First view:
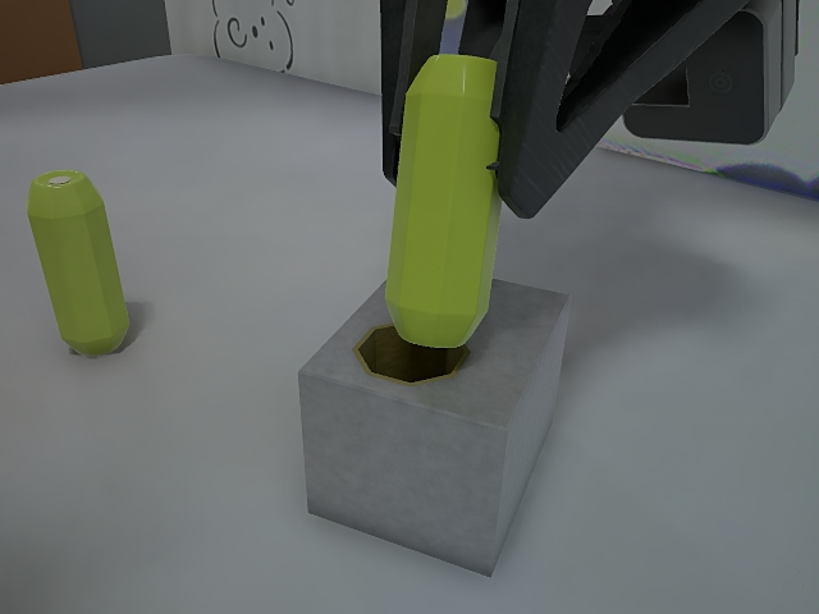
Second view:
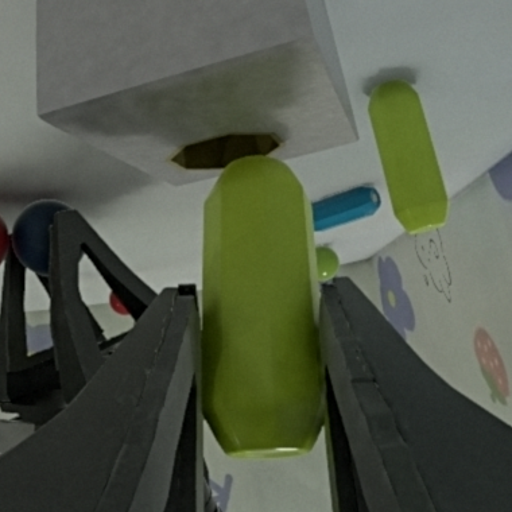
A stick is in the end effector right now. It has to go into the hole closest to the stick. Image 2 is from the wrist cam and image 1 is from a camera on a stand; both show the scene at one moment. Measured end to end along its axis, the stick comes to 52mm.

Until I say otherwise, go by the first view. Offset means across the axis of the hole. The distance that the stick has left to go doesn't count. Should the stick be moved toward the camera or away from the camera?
away from the camera

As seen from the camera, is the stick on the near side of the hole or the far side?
near

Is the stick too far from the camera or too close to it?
Too close to the camera, by 3.3 mm.

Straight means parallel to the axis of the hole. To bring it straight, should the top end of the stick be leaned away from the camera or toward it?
Lean it 20 degrees toward the camera.

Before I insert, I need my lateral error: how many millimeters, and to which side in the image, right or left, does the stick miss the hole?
4.1 mm, right

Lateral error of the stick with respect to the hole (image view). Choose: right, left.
Right

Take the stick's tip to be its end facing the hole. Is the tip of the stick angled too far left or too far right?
Too far left

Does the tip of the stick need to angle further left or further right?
Further right

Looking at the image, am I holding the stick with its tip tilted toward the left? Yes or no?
Yes
